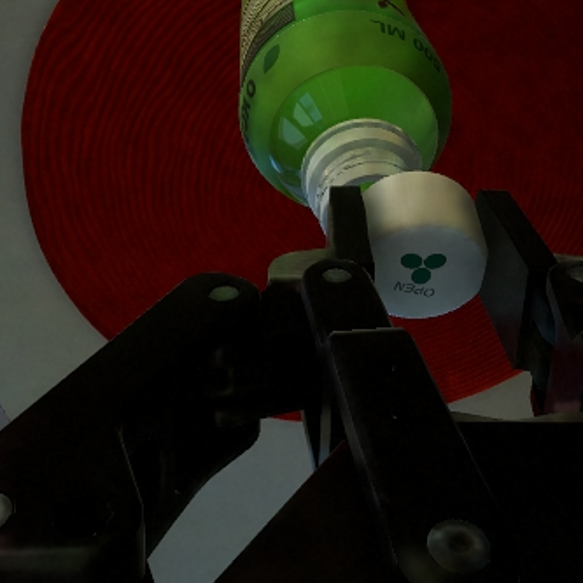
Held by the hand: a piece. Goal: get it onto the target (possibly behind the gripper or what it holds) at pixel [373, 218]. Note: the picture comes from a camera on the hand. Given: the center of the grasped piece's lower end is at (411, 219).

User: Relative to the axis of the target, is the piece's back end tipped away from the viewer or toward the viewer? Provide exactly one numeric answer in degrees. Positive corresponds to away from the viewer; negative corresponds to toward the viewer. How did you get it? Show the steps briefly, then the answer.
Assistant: If it were straight, the piece would be seen about 37° from end-on
It's seen about 42° from end-on
Its back end leans 42 - 37 = 5° away from the viewer, so its leading end points toward the viewer
Answer: 5
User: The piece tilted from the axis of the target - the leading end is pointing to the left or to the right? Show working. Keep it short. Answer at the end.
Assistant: Leading end at (411, 219)
10 mm back along its center line: (417, 249)
If it were straight, that would be at (420, 245)
The difference has a component of 4.1 px to the left
At about 4.5 px/mm, that's 4.1 / 4.5 = 0.9 mm
Its back end leans asin(0.9 / 10) = 5° that way, so its leading end points to the right
Answer: Right
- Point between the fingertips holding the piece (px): (414, 229)
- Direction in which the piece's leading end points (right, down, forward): [-0.03, -0.53, 0.85]
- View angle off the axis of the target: 36°
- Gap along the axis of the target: 5.5 mm
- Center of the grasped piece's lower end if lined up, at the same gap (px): (376, 231)
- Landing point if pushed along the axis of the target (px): (407, 206)
